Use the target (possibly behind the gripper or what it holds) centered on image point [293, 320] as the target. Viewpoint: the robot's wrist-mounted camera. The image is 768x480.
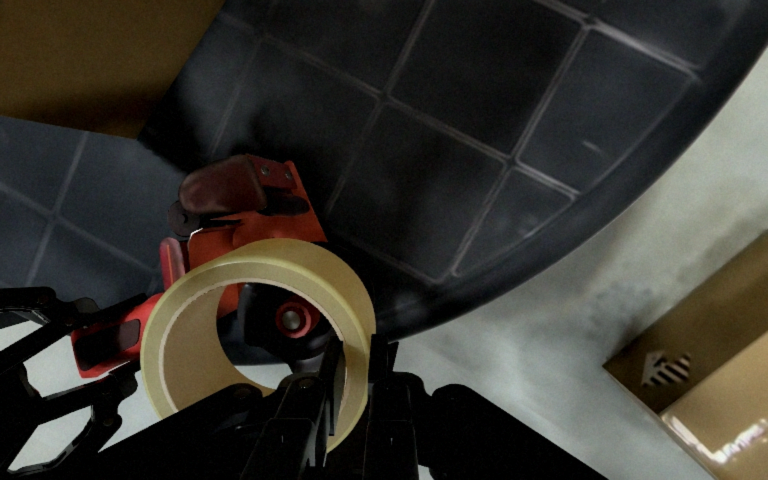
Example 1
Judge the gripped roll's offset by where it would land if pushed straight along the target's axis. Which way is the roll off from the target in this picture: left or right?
right
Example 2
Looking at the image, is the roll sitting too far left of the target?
No
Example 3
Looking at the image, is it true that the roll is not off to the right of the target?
No
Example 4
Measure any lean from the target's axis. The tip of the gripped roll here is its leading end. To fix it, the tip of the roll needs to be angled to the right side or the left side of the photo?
It needs to be angled to the right side.
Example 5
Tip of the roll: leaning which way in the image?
Left
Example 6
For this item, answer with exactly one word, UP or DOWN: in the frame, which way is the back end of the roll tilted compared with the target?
DOWN
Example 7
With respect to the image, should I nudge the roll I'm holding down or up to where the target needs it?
down
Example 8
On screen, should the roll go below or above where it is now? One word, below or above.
below
